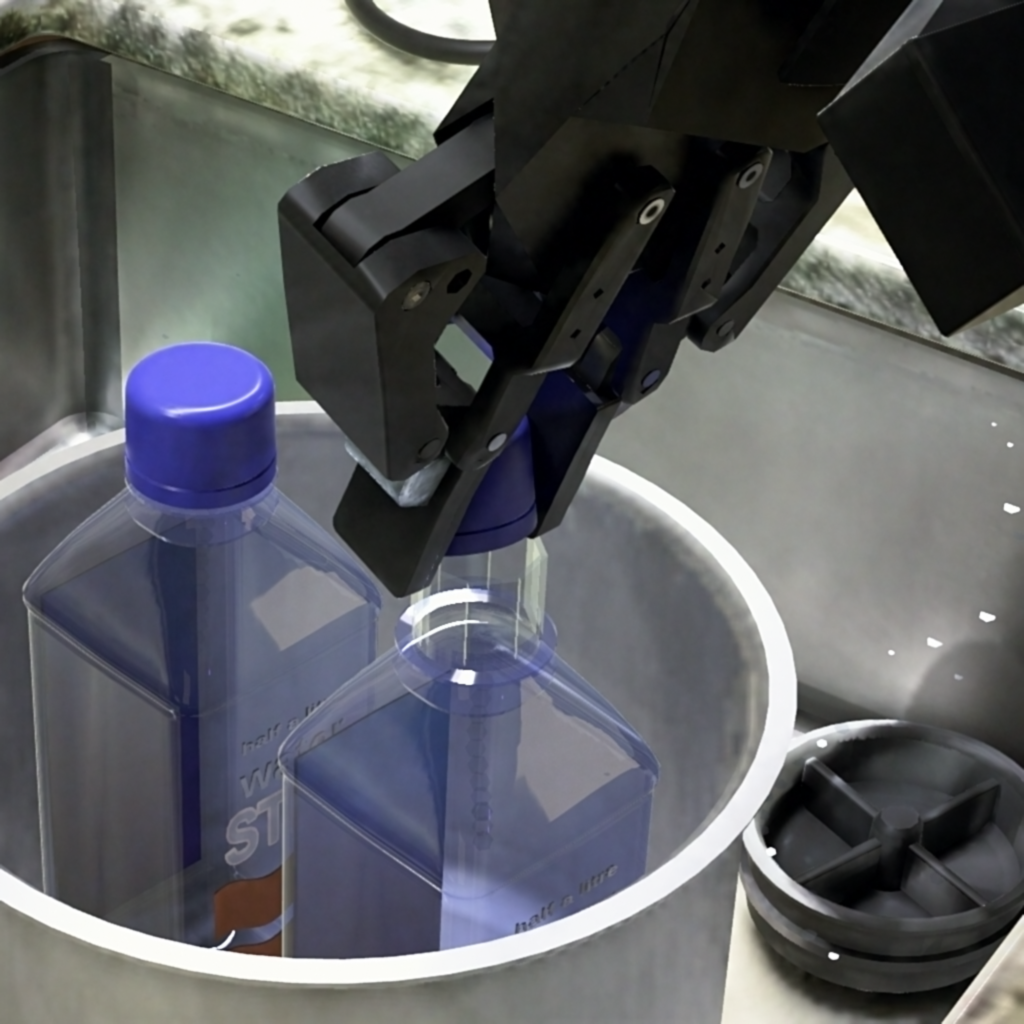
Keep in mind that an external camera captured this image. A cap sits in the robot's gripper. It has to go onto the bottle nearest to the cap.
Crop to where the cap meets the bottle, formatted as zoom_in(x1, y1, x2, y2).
zoom_in(270, 340, 580, 650)
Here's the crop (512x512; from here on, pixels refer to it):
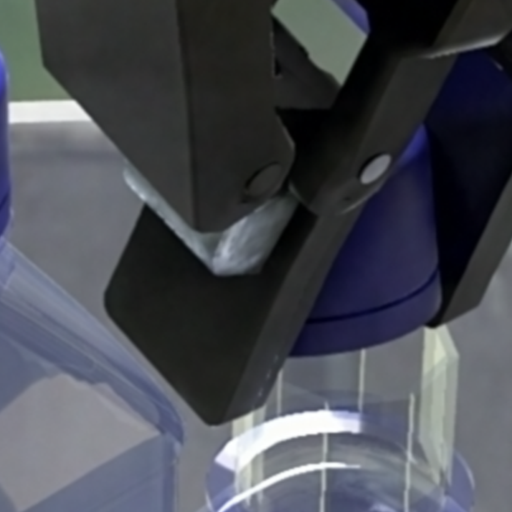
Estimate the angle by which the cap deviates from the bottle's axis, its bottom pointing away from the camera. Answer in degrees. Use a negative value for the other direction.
-14
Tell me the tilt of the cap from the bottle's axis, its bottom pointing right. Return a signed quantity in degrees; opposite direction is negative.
6
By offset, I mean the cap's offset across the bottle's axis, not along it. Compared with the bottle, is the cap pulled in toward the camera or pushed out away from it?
Pulled in
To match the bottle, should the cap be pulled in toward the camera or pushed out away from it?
Pushed out
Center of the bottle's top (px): [347, 341]
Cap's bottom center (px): [304, 306]
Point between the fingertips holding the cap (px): [284, 306]
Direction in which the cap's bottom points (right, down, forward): [0.05, 0.93, 0.36]
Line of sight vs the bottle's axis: 54 degrees
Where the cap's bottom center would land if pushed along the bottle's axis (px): [302, 349]
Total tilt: 15 degrees
